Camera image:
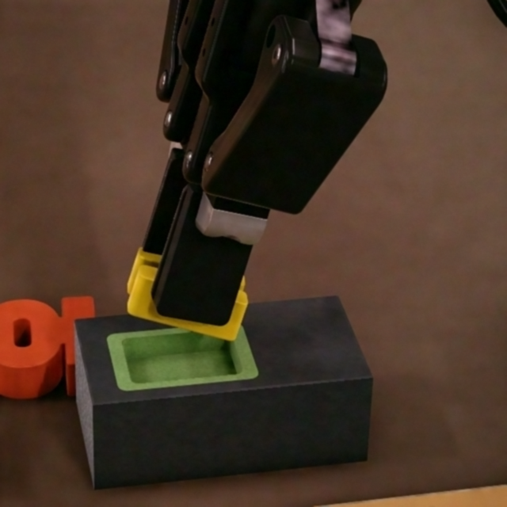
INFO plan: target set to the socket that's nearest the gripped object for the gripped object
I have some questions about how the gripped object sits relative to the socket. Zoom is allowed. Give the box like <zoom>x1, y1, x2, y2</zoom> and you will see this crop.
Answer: <zoom>50, 240, 290, 480</zoom>
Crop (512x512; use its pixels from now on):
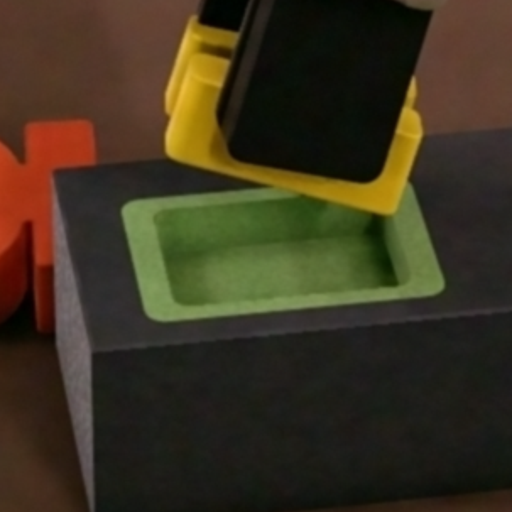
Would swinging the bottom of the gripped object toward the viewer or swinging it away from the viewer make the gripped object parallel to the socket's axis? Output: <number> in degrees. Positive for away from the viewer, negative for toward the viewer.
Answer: +10.0
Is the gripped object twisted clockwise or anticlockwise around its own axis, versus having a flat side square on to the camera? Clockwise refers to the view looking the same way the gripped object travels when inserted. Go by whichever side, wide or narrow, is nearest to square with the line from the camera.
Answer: anticlockwise
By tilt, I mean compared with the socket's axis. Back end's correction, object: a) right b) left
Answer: b
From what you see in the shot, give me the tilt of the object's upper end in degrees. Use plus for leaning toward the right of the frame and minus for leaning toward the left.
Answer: 16.5°
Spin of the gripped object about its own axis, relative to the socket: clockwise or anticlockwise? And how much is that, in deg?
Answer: 9.3° clockwise
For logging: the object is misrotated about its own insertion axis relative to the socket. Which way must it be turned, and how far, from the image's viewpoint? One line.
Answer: counterclockwise 9.3 degrees
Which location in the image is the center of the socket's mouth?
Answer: [281, 247]
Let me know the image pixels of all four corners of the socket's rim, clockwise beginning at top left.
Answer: [150, 210], [383, 189], [415, 284], [174, 307]
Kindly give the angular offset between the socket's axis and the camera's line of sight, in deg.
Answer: 54.5
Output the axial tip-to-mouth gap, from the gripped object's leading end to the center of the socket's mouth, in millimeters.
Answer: 15
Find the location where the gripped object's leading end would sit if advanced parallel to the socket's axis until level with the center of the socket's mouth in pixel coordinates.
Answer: [277, 246]
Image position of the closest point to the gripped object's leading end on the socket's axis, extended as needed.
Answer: [282, 155]
